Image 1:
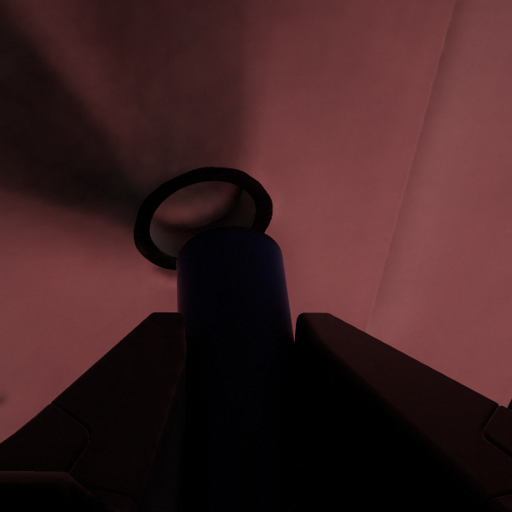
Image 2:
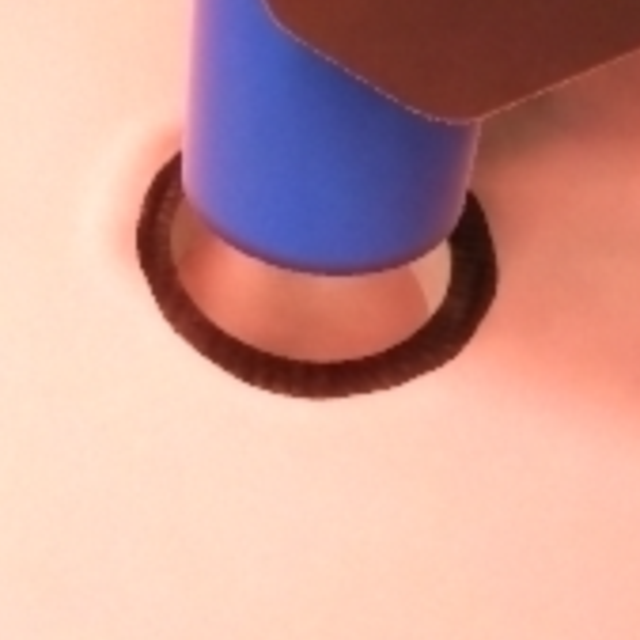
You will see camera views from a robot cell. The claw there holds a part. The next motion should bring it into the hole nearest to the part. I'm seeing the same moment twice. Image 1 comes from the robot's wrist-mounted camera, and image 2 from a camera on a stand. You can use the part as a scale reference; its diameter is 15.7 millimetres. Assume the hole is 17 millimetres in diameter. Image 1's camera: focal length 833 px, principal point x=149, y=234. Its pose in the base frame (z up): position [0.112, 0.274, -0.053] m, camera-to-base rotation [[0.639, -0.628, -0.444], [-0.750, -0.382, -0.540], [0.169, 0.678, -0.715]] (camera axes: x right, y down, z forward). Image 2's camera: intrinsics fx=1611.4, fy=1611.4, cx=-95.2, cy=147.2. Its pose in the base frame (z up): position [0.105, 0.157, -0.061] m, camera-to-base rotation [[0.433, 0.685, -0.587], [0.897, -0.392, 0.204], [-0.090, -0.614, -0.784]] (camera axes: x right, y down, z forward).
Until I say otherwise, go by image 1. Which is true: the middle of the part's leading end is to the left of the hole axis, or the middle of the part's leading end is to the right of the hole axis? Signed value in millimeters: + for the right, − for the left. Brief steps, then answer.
Leading end at x=229, y=260, hole at x=203, y=223
Gap along the axis ≈ 8.7 mm
Pushed straight in, it lands at x=215, y=221
Its miss has a component of 12.4 px to the right
Scale that way ≈ 6.41 px/mm
Offset = 12.4 / 6.41 = 1.9 mm
Final answer: 1.9
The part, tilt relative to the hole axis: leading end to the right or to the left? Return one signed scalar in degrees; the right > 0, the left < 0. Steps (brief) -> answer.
Leading end at x=229, y=260
30 mm back along its center line: x=243, y=440
If it were straight, that would be at x=287, y=430
The difference has a component of 44.8 px to the left
At about 8.1 px/mm, that's 44.8 / 8.1 = 5.5 mm
Its back end leans asin(5.5 / 30) = 11° that way, so its leading end points to the right
Final answer: 11
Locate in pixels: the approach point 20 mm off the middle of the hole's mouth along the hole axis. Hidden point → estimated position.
x=234, y=319
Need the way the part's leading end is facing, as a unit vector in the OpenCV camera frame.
[0.01, -0.73, 0.69]
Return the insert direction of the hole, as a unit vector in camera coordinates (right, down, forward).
[-0.17, -0.68, 0.72]
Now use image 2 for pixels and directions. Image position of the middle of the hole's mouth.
x=309, y=242
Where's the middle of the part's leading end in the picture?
x=320, y=183
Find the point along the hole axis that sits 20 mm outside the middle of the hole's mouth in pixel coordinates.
x=350, y=26
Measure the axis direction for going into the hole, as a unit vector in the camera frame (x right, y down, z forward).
[0.09, 0.61, 0.78]
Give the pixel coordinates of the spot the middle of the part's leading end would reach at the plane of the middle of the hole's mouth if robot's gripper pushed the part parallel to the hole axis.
x=304, y=268
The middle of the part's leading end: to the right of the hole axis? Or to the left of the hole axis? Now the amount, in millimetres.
0.0 mm
